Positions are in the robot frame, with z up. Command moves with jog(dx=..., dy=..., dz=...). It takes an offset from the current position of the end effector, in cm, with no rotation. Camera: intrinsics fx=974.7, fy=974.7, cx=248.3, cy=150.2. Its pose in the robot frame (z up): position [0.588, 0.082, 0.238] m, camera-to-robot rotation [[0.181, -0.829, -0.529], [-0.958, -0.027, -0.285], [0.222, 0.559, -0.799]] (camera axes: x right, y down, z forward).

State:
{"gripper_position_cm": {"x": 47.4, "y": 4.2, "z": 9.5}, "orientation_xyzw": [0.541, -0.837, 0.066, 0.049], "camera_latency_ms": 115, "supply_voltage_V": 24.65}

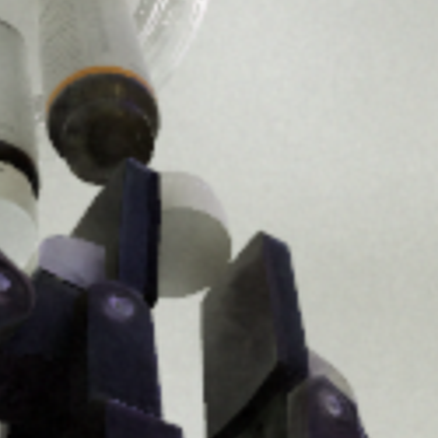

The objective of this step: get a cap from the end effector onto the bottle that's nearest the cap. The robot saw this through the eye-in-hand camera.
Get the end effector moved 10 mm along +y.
jog(dx=0.0, dy=1.0, dz=0.0)
